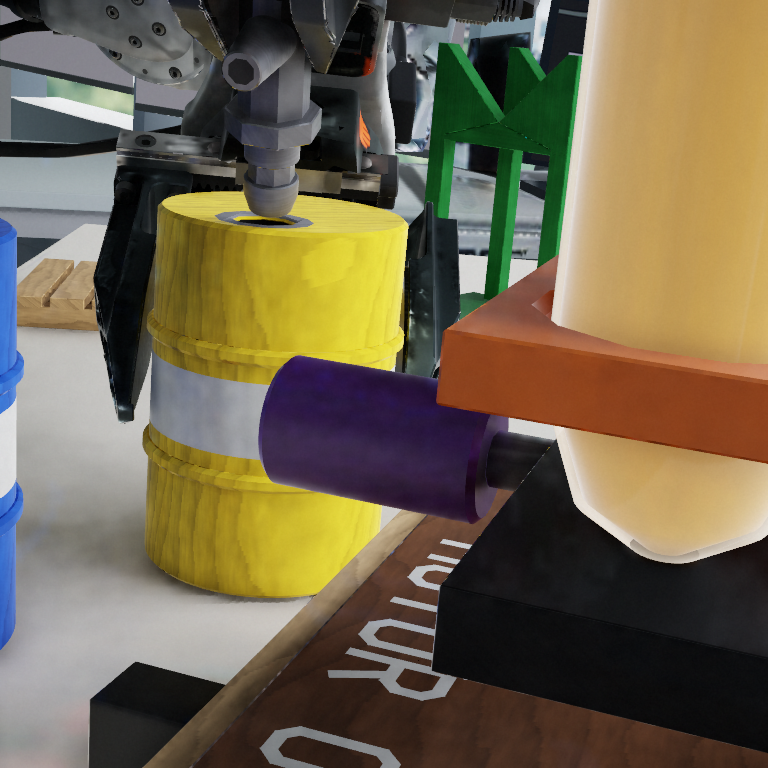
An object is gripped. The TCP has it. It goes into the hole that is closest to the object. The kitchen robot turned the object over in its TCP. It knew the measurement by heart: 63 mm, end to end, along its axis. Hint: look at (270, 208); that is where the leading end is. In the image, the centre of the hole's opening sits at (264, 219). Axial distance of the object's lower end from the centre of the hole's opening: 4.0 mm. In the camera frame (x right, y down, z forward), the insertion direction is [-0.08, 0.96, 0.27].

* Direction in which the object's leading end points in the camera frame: [-0.08, 0.80, 0.59]
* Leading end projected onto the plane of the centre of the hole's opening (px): (269, 226)
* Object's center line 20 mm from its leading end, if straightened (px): (275, 116)
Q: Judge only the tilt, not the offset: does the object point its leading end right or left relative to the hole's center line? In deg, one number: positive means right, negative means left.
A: 1
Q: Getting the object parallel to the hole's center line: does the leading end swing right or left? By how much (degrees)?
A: 1 degree left
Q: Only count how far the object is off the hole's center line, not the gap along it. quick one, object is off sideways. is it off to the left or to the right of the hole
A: to the right
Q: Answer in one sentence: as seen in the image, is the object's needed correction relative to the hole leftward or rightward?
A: Its needed correction is leftward.
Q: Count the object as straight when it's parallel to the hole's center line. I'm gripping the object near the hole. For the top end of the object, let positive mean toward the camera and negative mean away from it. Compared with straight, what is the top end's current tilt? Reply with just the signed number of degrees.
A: 20
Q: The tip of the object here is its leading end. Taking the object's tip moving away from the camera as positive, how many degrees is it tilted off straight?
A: 20°
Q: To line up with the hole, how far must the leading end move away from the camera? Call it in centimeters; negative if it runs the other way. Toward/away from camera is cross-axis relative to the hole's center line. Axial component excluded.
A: 0.84
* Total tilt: 20 degrees
